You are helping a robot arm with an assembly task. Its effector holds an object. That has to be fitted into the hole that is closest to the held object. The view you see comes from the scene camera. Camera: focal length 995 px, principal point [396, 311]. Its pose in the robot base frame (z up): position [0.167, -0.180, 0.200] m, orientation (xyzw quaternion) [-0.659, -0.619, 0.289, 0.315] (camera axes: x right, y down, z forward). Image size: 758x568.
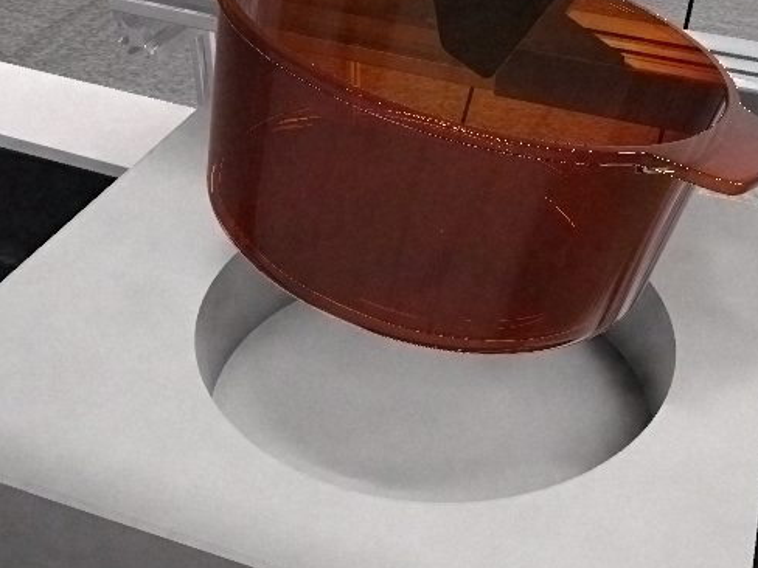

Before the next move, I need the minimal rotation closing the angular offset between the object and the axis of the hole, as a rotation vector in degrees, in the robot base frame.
[12, 2, 0]

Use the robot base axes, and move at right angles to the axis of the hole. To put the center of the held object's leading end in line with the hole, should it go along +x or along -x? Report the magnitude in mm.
+x, 17.4 mm

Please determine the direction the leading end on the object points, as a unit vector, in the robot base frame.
[0.04, -0.21, -0.98]

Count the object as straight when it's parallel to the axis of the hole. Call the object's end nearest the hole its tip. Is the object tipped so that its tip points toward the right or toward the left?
Its tip points toward the left.

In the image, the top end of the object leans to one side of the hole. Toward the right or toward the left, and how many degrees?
Toward the right, 11.8°

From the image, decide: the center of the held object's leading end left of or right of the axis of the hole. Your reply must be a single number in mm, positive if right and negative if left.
-2.0

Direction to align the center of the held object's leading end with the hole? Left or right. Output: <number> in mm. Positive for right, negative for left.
2.0

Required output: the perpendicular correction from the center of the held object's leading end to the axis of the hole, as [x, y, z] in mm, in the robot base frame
[17.4, -0.1, 0.0]

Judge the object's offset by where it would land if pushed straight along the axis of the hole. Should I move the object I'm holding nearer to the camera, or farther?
I should move it nearer.
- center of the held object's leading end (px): [427, 221]
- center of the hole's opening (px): [434, 317]
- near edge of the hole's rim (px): [428, 502]
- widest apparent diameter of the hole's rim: 481 px
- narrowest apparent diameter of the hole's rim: 311 px
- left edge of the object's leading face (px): [214, 174]
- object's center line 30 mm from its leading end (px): [469, 69]
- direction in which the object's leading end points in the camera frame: [-0.22, 0.79, 0.58]
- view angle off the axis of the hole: 50.4 degrees
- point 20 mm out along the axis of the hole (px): [438, 222]
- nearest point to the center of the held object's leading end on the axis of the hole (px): [436, 279]
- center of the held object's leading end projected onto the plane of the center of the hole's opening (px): [425, 258]
